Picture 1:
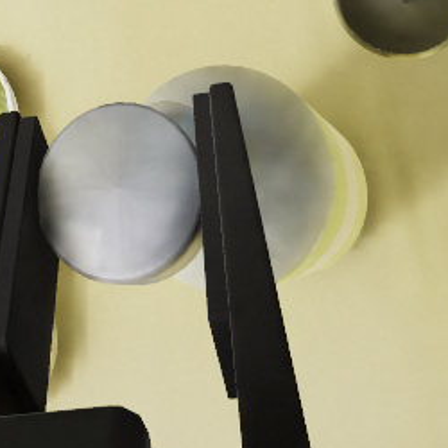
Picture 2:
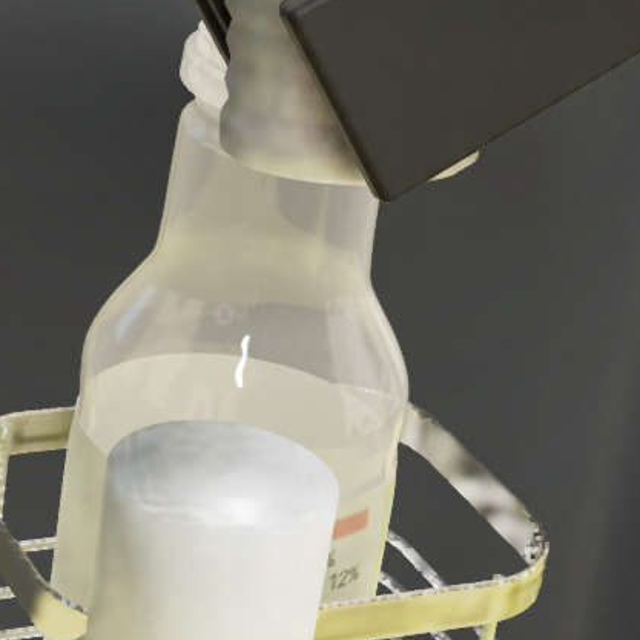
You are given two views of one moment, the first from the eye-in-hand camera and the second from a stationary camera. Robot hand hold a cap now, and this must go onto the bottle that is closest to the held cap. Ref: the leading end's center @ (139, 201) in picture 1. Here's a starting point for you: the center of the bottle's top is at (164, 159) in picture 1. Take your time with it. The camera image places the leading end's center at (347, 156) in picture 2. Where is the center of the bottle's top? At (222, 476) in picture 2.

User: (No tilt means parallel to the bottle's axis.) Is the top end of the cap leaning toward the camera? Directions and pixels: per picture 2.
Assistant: No

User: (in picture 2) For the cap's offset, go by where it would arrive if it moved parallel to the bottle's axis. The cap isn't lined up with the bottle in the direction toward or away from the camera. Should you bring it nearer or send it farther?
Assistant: Nearer

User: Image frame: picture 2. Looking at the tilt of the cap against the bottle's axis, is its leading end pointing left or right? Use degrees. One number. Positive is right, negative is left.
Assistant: 6.0

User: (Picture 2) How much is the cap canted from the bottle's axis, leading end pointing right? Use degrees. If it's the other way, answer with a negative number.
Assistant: 6.0
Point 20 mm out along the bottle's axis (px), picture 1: (136, 152)
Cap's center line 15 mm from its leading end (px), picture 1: (126, 193)
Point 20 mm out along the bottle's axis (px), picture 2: (246, 322)
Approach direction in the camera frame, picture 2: [-0.12, 0.88, 0.46]
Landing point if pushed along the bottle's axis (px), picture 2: (297, 449)
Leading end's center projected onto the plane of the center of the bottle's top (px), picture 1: (192, 206)

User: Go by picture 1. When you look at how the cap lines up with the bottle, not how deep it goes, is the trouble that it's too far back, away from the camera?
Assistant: No
